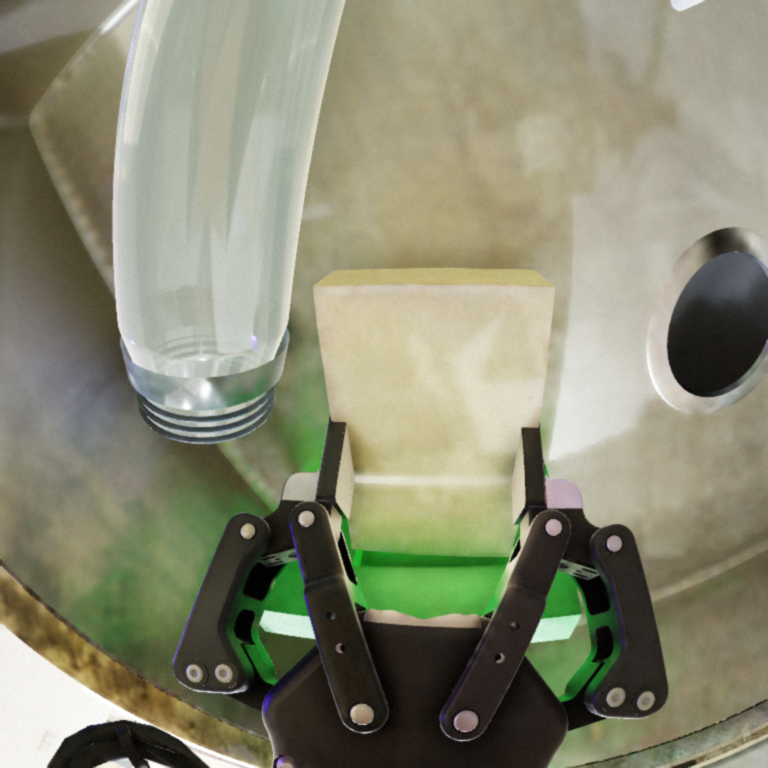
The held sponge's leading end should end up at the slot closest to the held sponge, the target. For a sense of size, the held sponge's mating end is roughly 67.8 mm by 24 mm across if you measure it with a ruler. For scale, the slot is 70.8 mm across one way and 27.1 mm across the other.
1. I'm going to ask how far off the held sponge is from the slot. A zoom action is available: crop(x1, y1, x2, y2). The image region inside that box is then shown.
crop(250, 230, 670, 650)
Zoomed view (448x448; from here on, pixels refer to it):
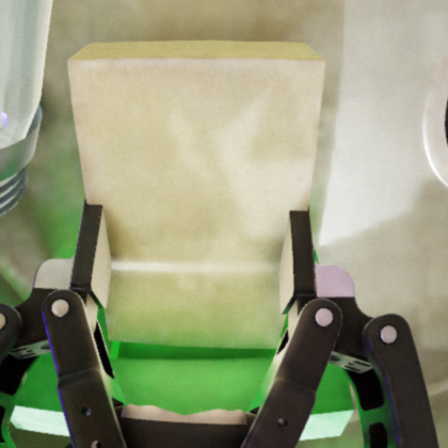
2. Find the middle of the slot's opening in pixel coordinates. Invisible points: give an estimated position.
(196, 333)
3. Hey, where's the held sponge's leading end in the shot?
(194, 326)
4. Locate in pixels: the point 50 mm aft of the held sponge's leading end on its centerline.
(197, 228)
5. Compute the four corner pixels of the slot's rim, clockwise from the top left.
(119, 310), (276, 306), (283, 356), (109, 358)
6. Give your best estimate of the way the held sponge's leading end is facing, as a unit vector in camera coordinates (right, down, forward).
[0.05, 0.89, 0.44]
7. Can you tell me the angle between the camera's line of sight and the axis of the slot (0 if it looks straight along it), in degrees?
37.5°
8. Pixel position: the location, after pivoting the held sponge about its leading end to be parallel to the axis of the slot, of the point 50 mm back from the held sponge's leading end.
(186, 233)
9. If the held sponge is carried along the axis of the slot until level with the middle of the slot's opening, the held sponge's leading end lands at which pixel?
(195, 334)
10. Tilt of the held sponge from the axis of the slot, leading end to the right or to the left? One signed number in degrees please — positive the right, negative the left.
-4.5
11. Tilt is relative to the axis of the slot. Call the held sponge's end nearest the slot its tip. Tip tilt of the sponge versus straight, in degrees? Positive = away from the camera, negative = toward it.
-2.9°
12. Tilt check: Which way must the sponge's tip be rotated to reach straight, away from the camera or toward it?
The tip must be rotated 2.9° away from the camera.
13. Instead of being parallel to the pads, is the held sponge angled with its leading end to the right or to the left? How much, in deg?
left, 0.1°
